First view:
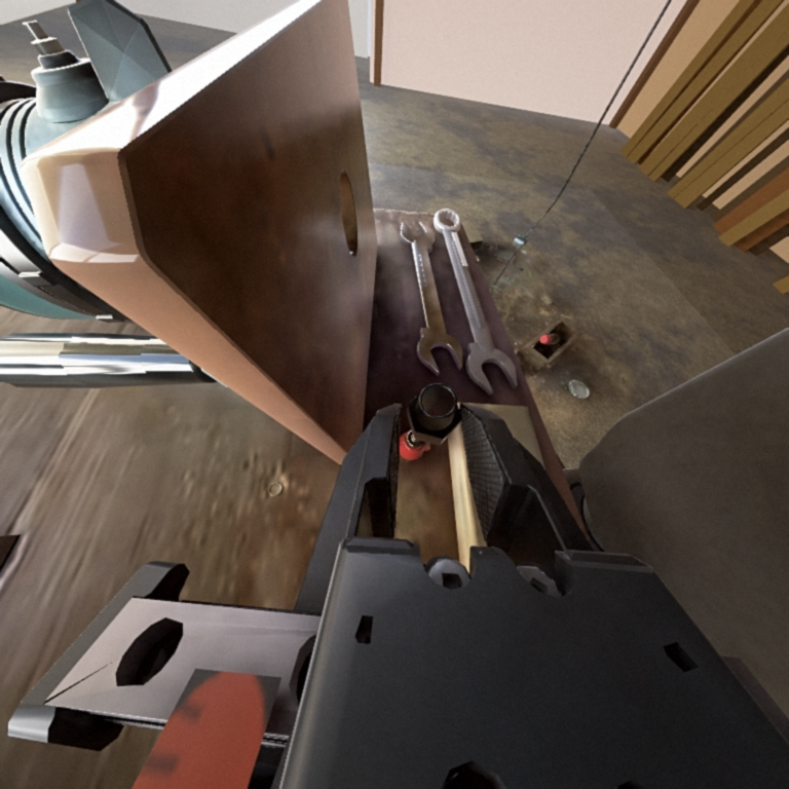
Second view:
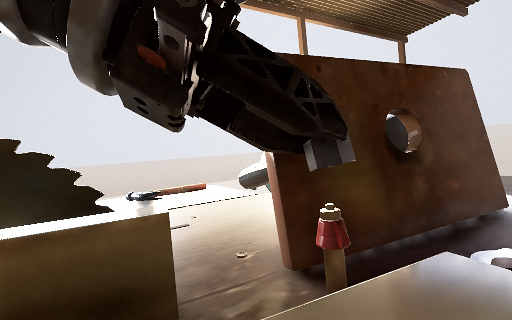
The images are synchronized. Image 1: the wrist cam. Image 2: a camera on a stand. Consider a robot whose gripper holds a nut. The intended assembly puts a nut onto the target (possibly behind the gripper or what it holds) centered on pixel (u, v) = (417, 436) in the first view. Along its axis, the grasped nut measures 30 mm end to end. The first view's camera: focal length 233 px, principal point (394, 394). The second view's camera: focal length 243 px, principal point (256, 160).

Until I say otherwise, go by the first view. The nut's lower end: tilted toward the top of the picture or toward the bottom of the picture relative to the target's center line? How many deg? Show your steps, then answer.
Lower end at (431, 421)
30 mm back along its center line: (438, 400)
If it were straight, that would be at (450, 394)
The difference has a component of 5.5 px toward the bottom of the picture
At about 2.34 px/mm, that's 5.5 / 2.34 = 2.4 mm
Its upper end leans asin(2.4 / 30) = 5° that way, so its lower end points toward the top of the picture
Answer: up, 5 degrees
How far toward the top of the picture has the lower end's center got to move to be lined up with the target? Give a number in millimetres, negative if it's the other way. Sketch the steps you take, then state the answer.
Lower end at (431, 421), target at (417, 436)
Gap along the axis ≈ 20.9 mm
Pushed straight on, it lands at (422, 433)
Its miss has a component of 2.6 px toward the top of the picture
Scale that way ≈ 1.68 px/mm
Offset = 2.6 / 1.68 = 1.5 mm
Answer: -1.5
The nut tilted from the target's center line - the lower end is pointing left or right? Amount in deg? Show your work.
Lower end at (431, 421)
30 mm back along its center line: (438, 400)
If it were straight, that would be at (450, 394)
The difference has a component of 12.9 px left
At about 2.52 px/mm, that's 12.9 / 2.52 = 5.1 mm
Its upper end leans asin(5.1 / 30) = 10° that way, so its lower end points right
Answer: right, 10 degrees
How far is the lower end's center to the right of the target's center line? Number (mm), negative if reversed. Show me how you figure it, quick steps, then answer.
Lower end at (431, 421), target at (417, 436)
Gap along the axis ≈ 20.9 mm
Pushed straight on, it lands at (422, 433)
Its miss has a component of 5.4 px right
Scale that way ≈ 1.69 px/mm
Offset = 5.4 / 1.69 = 3.2 mm
Answer: +3.2
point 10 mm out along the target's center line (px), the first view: (420, 431)
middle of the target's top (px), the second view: (329, 204)
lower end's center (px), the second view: (332, 166)
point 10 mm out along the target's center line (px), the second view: (327, 186)
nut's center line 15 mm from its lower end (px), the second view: (325, 139)
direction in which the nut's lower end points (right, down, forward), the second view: [0.23, 0.97, -0.12]
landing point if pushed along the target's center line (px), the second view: (335, 204)
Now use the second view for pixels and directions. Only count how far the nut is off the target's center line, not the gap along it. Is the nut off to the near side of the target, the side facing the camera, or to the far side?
near
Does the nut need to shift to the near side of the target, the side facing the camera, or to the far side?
far
